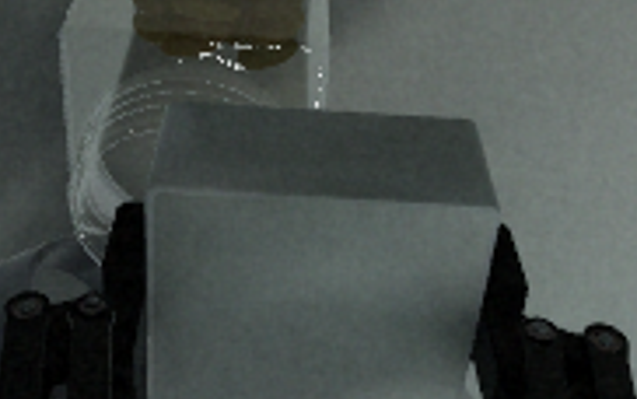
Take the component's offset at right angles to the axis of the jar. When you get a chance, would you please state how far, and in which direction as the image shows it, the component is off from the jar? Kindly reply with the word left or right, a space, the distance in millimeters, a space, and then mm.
right 25.8 mm

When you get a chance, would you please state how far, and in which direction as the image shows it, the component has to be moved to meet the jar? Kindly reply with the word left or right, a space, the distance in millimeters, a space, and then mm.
left 25.8 mm

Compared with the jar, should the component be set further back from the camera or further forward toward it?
Further back

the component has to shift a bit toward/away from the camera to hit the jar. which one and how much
away, 2.3 mm

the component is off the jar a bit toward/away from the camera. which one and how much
toward, 2.3 mm

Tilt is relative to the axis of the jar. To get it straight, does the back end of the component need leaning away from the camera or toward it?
Away from the camera

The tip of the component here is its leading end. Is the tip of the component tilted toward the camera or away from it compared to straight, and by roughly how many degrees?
Away from the camera, 3°

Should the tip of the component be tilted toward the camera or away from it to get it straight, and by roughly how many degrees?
Toward the camera, 3°
